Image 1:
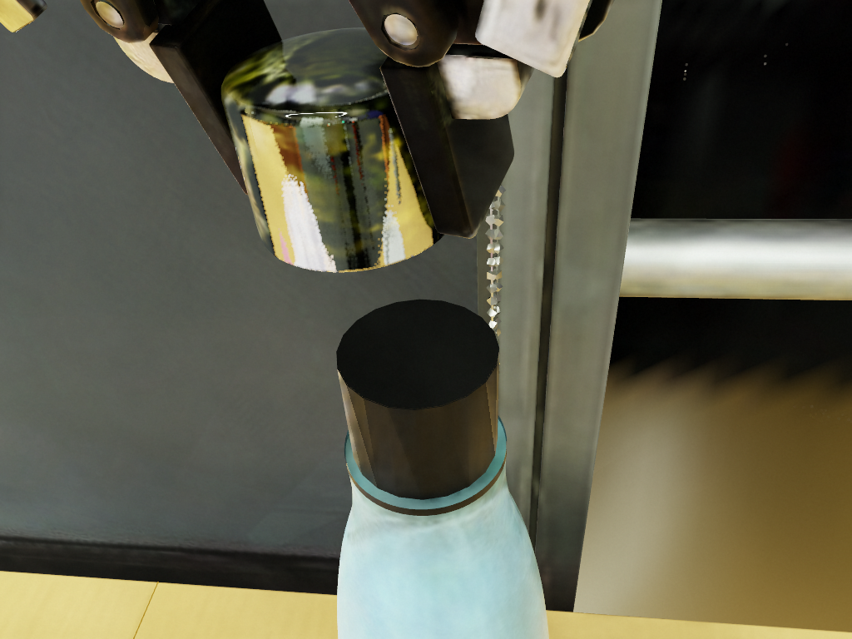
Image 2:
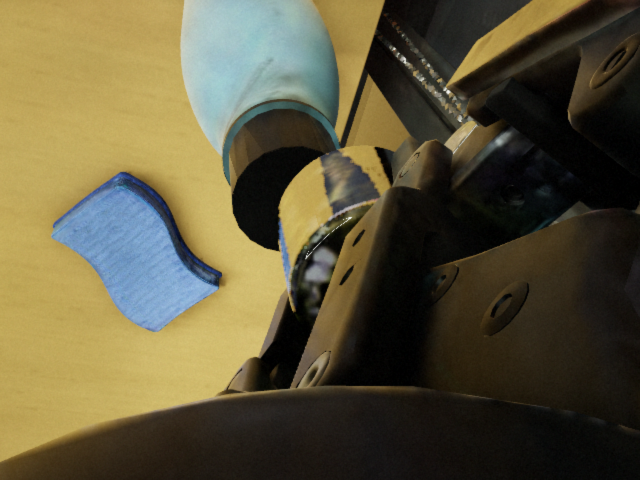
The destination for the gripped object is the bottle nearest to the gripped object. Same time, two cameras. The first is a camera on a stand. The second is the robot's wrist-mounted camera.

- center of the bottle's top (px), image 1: (417, 348)
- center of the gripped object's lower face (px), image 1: (358, 215)
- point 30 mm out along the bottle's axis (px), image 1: (405, 224)
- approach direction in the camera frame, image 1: [0.06, 0.77, 0.64]
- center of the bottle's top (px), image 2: (292, 201)
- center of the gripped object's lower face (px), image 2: (355, 219)
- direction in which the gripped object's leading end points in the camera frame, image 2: [-0.15, -0.50, 0.85]
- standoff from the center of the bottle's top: 0.026 m
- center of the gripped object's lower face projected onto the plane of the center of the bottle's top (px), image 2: (337, 174)
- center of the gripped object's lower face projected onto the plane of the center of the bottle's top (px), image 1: (373, 316)

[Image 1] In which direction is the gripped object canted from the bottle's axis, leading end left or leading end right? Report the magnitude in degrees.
right, 1°

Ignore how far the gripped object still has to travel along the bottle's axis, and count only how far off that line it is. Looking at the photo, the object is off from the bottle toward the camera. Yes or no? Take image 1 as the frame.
No

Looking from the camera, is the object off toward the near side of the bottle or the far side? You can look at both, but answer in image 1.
Far side
